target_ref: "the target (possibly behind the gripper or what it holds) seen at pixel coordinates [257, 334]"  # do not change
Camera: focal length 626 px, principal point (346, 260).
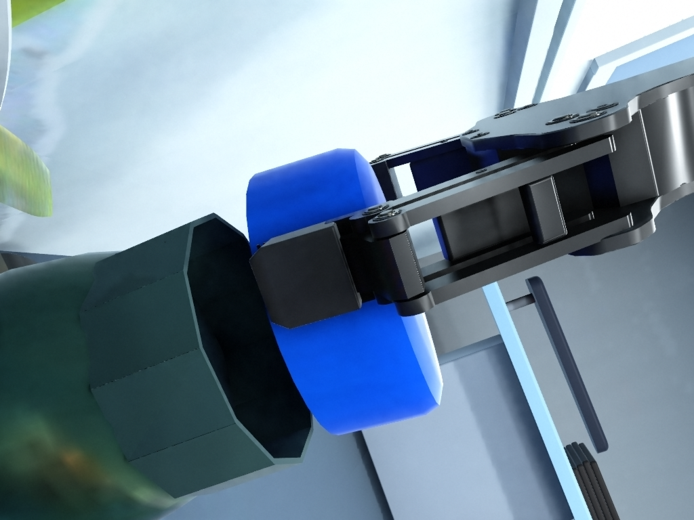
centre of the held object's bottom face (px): (301, 301)
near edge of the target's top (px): (203, 357)
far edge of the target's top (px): (292, 319)
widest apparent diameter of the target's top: 265 px
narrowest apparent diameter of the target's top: 95 px
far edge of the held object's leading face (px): (325, 293)
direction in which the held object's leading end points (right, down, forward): [-0.94, 0.30, 0.13]
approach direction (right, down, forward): [-0.91, 0.36, 0.18]
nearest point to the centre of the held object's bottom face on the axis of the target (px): (293, 321)
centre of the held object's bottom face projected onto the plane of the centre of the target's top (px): (268, 314)

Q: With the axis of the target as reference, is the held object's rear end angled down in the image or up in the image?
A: down

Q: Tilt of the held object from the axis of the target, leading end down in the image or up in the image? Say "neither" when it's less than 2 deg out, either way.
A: up

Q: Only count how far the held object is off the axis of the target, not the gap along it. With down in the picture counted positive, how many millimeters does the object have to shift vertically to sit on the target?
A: 4.0 mm

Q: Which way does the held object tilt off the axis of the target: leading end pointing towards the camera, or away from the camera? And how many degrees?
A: towards, 3 deg

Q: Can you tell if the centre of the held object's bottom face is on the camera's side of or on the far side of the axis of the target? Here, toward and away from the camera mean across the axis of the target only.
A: far side
